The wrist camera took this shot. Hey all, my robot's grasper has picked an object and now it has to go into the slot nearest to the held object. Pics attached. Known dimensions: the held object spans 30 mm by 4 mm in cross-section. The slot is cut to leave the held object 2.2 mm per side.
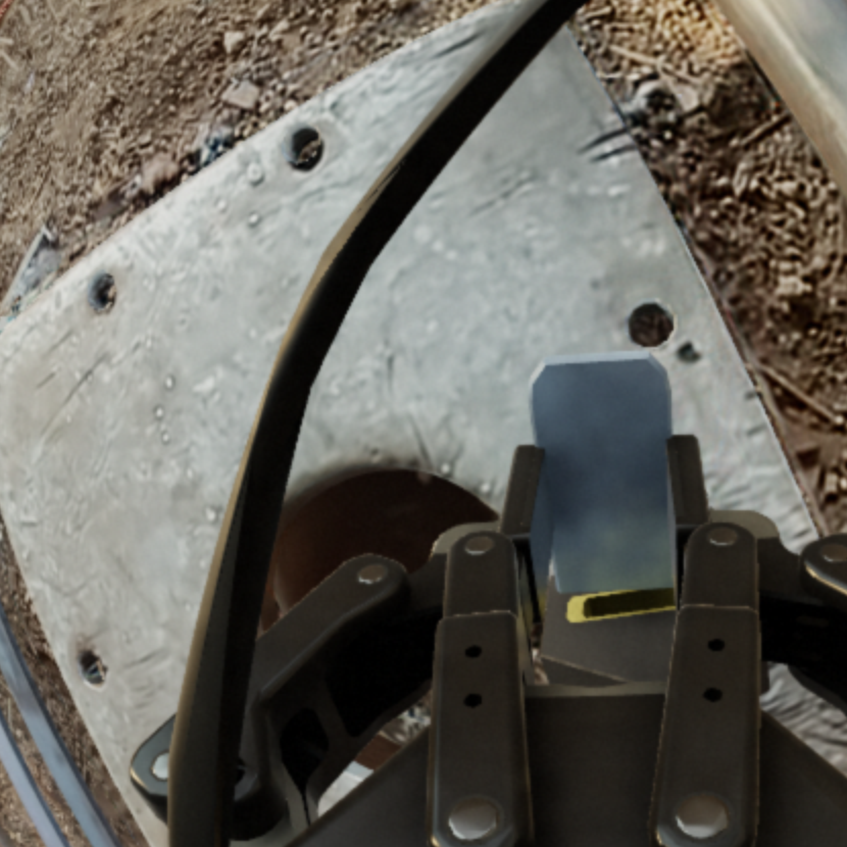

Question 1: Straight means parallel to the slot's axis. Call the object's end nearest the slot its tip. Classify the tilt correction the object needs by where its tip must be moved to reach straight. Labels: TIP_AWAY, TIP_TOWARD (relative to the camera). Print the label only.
TIP_TOWARD

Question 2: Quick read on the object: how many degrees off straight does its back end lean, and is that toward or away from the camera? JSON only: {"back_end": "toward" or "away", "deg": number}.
{"back_end": "toward", "deg": 5.9}

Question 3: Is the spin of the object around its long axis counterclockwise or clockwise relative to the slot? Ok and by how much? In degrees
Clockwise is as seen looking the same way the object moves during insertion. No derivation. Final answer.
0.3 degrees clockwise

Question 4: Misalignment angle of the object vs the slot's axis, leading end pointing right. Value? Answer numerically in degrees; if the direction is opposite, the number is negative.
-5.7

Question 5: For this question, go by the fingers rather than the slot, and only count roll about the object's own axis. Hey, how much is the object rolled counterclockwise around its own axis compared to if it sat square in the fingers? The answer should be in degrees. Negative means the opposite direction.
0.2

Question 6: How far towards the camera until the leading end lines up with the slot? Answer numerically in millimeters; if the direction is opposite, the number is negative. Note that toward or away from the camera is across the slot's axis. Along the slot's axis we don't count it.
1.2
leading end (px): (616, 585)
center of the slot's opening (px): (648, 599)
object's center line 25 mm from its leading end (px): (609, 506)
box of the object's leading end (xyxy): [557, 577, 676, 592]
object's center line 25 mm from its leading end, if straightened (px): (597, 502)
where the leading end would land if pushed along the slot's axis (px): (620, 602)
